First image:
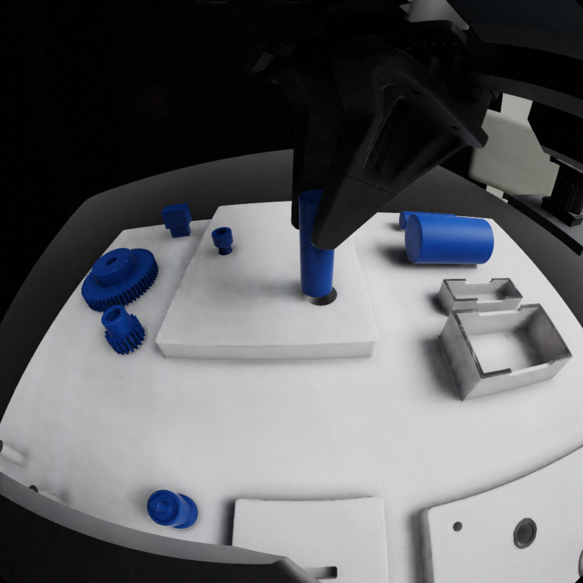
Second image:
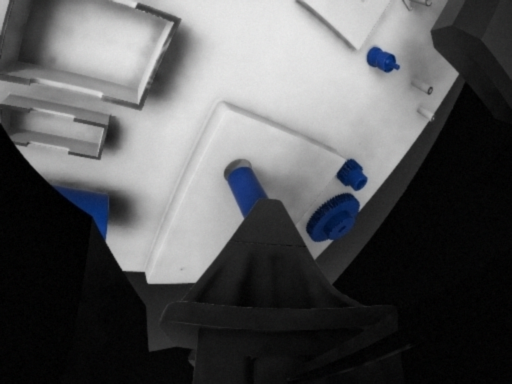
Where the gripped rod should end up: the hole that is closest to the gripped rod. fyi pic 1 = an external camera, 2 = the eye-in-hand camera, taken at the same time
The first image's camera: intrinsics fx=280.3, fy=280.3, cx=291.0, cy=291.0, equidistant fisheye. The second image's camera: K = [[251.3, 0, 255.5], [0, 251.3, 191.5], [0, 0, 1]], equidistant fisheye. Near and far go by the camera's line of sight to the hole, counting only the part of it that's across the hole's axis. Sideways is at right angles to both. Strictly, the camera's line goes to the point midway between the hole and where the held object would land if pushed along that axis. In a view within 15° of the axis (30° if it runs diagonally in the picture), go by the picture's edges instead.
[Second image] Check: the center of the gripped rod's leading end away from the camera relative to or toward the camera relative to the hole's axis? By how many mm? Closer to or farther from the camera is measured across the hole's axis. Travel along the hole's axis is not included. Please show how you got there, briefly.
The second image: leading end at [240, 177], hole at [238, 171]
The first image: leading end at [316, 287], hole at [320, 293]
Let g be the gap along the axis, d the offset away from the second image's camera, and s the offset to the right in the second image
s ≈ -0.4 mm
In the second image it looks 3.6 mm out along the axis: 0.69 g + 0.72 d = 3.6
In the first image it looks -2.1 mm across the axis (right is positive): -0.84 d - 0.54 s = -2.1
Solving: g = 2.3 mm, d = 2.8 mm
Answer: 2.8 mm away
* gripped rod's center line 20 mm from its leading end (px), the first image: [317, 254]
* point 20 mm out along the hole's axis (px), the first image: [320, 261]
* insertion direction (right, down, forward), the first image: [0.05, 0.74, 0.67]
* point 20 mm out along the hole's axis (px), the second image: [252, 194]
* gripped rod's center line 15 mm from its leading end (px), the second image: [250, 195]
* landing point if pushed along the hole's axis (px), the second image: [239, 174]
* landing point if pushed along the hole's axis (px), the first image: [316, 291]
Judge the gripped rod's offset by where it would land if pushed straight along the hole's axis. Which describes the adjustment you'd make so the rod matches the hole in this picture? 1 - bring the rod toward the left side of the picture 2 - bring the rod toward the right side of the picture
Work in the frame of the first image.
2
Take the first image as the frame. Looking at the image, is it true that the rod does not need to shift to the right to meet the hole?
No
